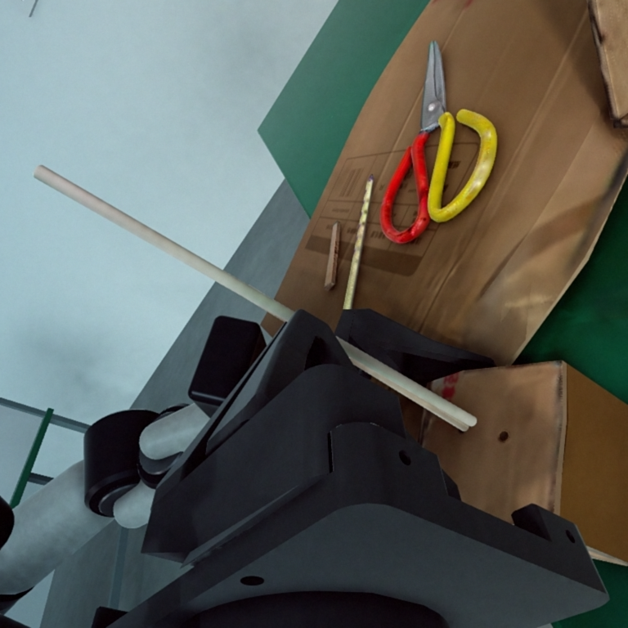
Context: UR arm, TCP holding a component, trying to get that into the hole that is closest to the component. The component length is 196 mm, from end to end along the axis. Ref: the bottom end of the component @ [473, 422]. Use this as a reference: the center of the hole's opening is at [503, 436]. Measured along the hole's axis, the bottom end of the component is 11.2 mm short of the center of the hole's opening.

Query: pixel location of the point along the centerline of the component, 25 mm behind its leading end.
[436, 400]
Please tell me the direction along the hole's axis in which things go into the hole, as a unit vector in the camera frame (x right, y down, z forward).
[0.78, 0.42, 0.46]
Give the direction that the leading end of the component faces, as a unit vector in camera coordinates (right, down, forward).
[0.78, 0.47, 0.41]
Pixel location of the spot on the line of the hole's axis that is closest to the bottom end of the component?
[488, 428]
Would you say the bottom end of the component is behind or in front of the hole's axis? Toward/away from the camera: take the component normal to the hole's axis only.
behind
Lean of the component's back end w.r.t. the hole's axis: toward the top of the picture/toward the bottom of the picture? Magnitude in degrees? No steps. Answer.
up, 2 degrees
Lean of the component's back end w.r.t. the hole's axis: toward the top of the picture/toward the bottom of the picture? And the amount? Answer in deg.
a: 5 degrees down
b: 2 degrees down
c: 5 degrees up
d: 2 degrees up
d
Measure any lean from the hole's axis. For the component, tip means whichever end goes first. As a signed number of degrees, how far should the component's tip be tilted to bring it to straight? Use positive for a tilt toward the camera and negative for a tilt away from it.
-3°
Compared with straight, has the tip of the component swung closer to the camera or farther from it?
closer
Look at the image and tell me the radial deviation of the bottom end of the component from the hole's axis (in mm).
9 mm
